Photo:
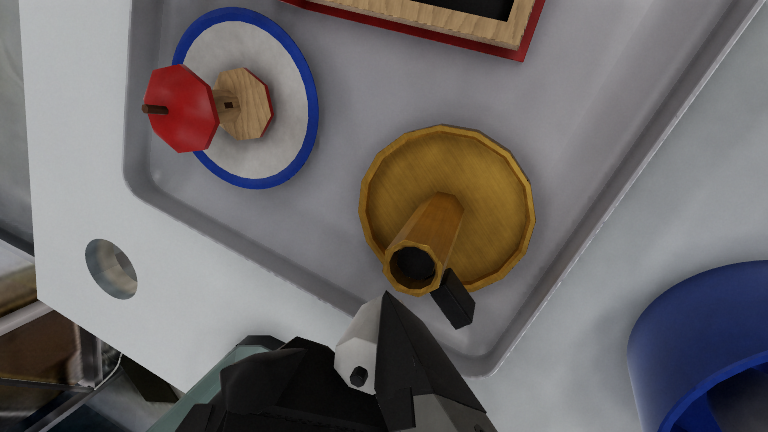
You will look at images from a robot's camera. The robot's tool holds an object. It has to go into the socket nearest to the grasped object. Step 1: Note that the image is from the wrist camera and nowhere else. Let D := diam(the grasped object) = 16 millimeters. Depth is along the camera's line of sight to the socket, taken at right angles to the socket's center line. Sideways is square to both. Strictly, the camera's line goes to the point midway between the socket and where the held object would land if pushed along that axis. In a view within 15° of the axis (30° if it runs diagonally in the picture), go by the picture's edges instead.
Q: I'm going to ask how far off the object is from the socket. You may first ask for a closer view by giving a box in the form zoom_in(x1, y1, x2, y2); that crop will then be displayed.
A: zoom_in(270, 170, 510, 410)
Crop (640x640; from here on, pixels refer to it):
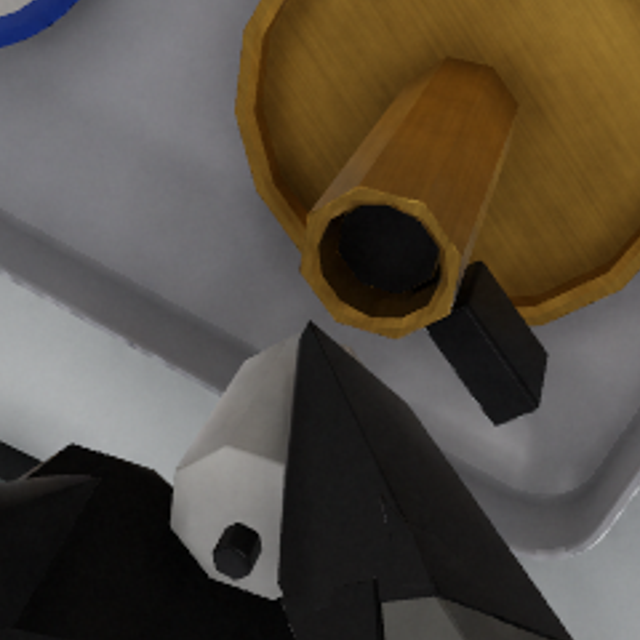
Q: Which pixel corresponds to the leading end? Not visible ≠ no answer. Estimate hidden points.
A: (317, 390)
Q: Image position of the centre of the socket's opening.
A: (377, 265)
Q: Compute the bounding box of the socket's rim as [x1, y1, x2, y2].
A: [314, 204, 443, 324]
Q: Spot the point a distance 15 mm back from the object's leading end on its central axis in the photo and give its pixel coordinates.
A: (274, 476)
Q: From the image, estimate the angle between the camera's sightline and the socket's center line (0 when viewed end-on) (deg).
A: 31
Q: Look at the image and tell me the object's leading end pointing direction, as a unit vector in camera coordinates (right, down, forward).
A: [0.29, -0.32, 0.90]
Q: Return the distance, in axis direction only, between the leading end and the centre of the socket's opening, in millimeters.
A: 33.8
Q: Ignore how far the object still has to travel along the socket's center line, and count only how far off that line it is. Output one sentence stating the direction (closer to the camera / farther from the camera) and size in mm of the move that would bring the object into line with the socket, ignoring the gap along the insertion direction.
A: Move it 2.1 mm farther from the camera.
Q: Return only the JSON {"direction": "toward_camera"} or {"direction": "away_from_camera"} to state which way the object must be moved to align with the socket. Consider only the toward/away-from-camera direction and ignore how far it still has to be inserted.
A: {"direction": "away_from_camera"}
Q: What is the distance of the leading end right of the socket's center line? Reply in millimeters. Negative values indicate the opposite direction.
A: 0.7
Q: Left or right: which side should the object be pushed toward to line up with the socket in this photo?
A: left
